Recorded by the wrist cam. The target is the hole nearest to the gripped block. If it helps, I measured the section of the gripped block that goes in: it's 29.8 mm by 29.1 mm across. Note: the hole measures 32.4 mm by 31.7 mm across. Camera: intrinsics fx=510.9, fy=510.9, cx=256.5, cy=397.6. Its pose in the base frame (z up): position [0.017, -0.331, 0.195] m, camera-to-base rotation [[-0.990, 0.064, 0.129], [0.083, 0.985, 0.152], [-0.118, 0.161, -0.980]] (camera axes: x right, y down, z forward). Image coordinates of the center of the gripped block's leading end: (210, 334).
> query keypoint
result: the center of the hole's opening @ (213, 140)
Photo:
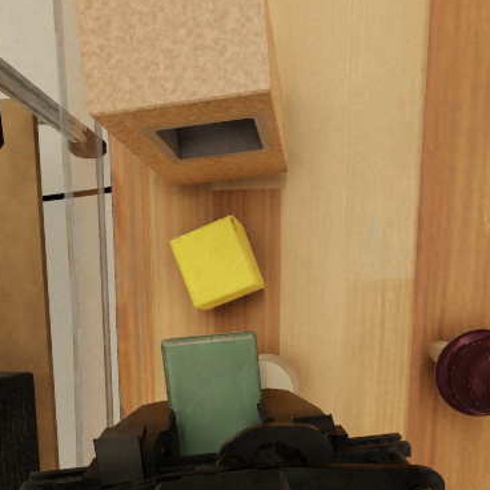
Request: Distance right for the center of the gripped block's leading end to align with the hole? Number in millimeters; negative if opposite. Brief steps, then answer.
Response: Leading end at (210, 334), hole at (213, 140)
Gap along the axis ≈ 66.5 mm
Pushed straight in, it lands at (189, 122)
Its miss has a component of 21.5 px left
Scale that way ≈ 3.02 px/mm
Offset = 21.5 / 3.02 = 7.1 mm
=> +7.1
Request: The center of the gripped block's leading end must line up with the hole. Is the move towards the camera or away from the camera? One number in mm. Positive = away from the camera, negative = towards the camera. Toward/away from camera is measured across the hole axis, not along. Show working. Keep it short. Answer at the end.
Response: Leading end at (210, 334), hole at (213, 140)
Gap along the axis ≈ 66.5 mm
Pushed straight in, it lands at (189, 122)
Its miss has a component of 19.2 px towards the camera
Scale that way ≈ 1.11 px/mm
Offset = 19.2 / 1.11 = 17.3 mm
=> +17.3
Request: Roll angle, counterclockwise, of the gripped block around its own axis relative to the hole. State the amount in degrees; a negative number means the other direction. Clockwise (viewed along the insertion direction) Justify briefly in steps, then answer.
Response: Across its leading end, its midline runs from (165, 338) to (254, 330)
Matched to the hole, that would run from (167, 338) to (254, 330)
So it's rolled about 9° clockwise
=> -9
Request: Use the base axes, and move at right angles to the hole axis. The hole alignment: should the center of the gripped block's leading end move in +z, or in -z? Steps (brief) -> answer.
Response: Move right ≈ 7.1 mm, along [-0.98, 0.00, -0.19]
Move away from the camera ≈ 17.3 mm, along [0.19, 0.00, -0.98]
z: 7.1 × -0.19 + 17.3 × -0.98 = -18.3 mm
=> -z
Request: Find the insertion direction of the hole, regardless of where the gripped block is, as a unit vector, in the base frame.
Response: [0.00, -1.00, 0.00]
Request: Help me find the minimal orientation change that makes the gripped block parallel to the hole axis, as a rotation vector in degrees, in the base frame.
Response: [-1, 0, -1]
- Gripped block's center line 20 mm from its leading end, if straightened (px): (215, 393)
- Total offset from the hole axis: 18.7 mm
